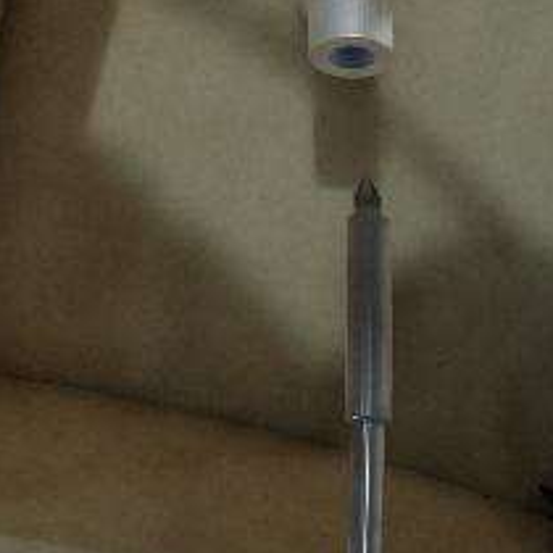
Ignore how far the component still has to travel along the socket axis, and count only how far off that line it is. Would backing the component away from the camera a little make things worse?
Yes
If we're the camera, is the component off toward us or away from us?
away from us
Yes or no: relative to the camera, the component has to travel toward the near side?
Yes
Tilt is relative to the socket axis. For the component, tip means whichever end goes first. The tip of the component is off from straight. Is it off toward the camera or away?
away
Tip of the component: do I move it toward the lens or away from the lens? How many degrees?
Toward the lens, 4°
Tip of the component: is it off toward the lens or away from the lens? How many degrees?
Away from the lens, 4°
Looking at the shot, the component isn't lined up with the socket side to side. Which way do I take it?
Left
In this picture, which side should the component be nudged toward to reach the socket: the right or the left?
It should be nudged toward the left.
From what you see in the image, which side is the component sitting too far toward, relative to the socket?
The right
